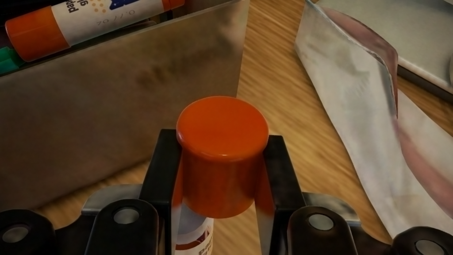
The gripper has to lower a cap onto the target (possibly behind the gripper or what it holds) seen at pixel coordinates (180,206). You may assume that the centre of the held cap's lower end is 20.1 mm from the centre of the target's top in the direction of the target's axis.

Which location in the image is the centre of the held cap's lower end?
[217, 184]
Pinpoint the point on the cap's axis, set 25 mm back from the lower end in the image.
[223, 130]
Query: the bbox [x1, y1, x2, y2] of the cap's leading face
[177, 154, 257, 219]
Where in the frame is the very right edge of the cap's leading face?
[257, 183]
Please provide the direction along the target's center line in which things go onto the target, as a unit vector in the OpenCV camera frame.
[-0.05, 0.57, 0.82]
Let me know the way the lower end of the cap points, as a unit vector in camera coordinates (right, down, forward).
[-0.08, 0.71, 0.70]
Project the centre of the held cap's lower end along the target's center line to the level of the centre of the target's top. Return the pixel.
[216, 208]
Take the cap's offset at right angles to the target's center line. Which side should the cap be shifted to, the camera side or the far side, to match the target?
The far side, 1.5 mm.
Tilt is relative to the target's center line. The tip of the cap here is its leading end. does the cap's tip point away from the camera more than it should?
no
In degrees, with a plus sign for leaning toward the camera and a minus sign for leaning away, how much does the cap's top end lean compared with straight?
-10°
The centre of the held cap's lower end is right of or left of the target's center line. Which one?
right
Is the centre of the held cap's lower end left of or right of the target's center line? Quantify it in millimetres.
right, 13.3 mm
